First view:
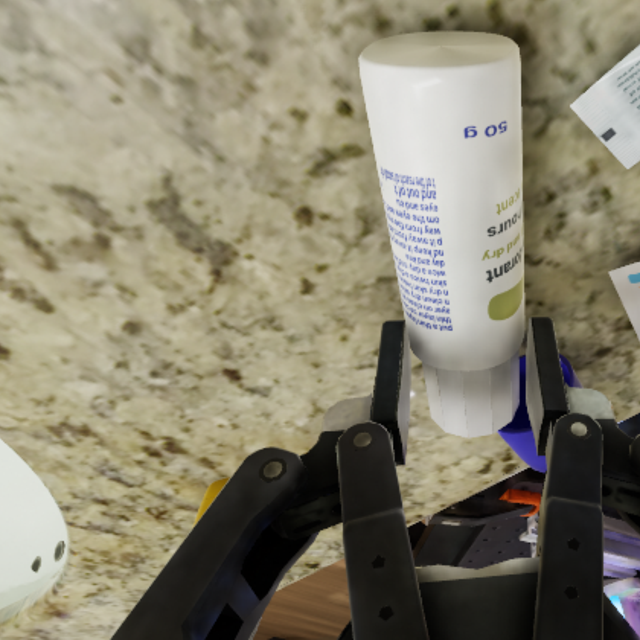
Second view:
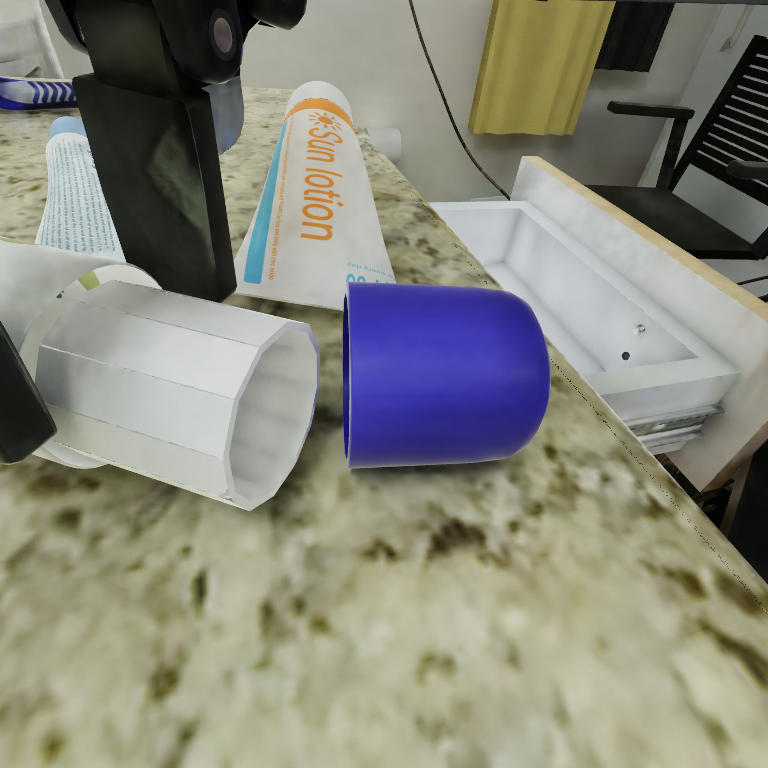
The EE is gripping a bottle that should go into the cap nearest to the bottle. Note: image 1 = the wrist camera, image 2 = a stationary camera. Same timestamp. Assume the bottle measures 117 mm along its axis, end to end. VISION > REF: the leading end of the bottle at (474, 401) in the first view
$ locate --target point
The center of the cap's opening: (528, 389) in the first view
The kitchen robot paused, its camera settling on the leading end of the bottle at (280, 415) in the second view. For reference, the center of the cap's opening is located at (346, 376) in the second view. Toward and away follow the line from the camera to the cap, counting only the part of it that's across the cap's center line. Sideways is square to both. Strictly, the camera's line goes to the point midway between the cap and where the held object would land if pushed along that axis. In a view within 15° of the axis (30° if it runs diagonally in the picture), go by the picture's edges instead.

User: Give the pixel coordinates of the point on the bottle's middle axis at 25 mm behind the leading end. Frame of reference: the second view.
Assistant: (155, 380)
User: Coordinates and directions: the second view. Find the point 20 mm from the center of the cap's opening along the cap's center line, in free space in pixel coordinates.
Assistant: (246, 376)
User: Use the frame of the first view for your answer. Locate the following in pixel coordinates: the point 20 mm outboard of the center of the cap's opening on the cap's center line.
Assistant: (505, 358)
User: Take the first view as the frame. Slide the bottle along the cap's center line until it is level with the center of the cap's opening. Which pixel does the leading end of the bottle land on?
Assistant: (488, 418)
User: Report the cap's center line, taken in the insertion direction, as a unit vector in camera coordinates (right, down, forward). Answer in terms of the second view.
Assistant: [0.99, 0.00, 0.12]
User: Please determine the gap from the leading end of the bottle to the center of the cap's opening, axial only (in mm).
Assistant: 11.7 mm
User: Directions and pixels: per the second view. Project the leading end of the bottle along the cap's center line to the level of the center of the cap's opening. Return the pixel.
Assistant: (350, 414)
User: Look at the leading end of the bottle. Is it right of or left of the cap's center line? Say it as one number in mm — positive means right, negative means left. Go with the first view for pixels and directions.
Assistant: -18.3
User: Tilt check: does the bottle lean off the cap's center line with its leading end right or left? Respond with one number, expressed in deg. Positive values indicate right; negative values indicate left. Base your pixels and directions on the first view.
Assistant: -23
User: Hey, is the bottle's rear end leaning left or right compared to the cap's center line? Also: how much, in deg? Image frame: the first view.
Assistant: Right, 23 degrees
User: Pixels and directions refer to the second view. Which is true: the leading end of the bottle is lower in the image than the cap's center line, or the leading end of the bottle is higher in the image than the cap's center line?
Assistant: Lower
